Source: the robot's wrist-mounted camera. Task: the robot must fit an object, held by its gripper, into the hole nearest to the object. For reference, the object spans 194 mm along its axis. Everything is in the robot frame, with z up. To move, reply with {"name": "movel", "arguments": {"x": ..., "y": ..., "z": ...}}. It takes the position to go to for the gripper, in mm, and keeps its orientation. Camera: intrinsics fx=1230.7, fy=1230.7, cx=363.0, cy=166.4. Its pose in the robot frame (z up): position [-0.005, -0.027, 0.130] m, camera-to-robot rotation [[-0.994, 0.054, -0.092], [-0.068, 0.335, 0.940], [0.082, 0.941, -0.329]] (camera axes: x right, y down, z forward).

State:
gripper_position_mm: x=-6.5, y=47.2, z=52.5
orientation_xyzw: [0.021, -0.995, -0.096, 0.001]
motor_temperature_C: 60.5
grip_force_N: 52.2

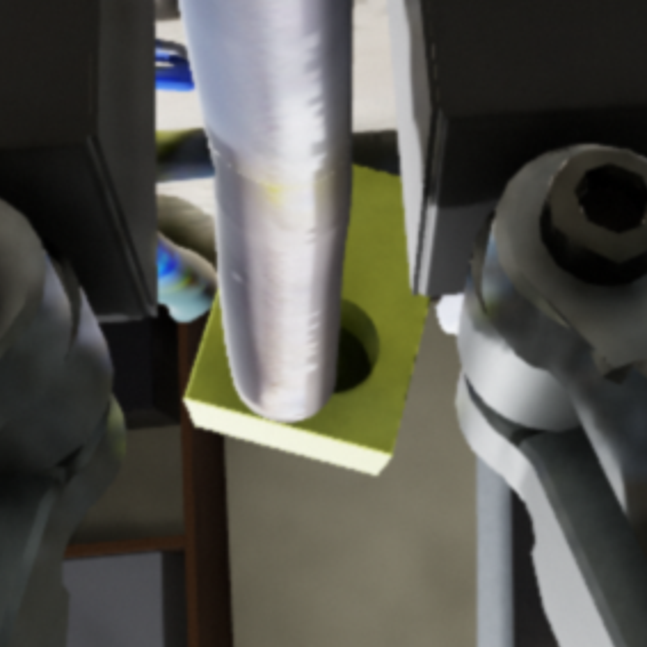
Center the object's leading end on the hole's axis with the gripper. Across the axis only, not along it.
{"name": "movel", "arguments": {"x": -15.4, "y": 47.2, "z": 43.8}}
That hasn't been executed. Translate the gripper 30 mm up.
{"name": "movel", "arguments": {"x": -6.5, "y": 47.2, "z": 82.5}}
